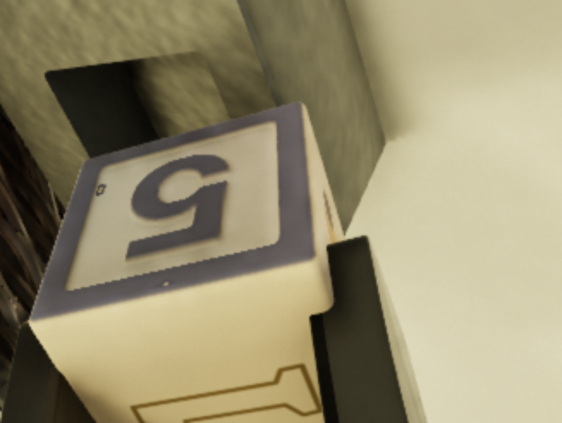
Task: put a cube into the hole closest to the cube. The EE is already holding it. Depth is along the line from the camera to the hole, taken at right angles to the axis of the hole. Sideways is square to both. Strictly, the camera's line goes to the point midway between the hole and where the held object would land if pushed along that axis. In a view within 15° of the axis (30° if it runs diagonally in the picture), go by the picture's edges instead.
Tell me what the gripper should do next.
Tilt the cube's tail end 15.1° left and 19.5° away from the camera, pivoting on its leading end. Move the cube 14.6 mm left and 10.7 mm away from the camera. Then push it straight in.
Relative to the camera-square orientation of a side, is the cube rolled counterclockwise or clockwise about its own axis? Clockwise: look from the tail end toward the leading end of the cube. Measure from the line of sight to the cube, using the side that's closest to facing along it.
counterclockwise
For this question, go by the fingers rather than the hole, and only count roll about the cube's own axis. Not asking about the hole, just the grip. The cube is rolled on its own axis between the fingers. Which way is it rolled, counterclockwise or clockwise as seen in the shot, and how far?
Clockwise, 2.3°
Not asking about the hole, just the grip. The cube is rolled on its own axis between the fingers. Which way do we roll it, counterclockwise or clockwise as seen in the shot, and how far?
Counterclockwise, 2.3°
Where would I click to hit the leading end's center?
(224, 220)
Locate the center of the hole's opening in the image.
(156, 146)
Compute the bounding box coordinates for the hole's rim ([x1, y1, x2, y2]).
[41, 50, 273, 221]
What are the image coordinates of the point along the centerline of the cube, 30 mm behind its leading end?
(216, 392)
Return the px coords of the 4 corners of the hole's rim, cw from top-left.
(41, 71), (201, 50), (273, 221), (123, 217)
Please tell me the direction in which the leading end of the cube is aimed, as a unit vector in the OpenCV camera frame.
[0.07, -0.58, 0.81]
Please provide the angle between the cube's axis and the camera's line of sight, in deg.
37.1°
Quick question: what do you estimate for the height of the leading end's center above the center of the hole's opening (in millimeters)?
13.1 mm
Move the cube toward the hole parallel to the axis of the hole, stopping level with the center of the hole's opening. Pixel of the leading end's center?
(260, 161)
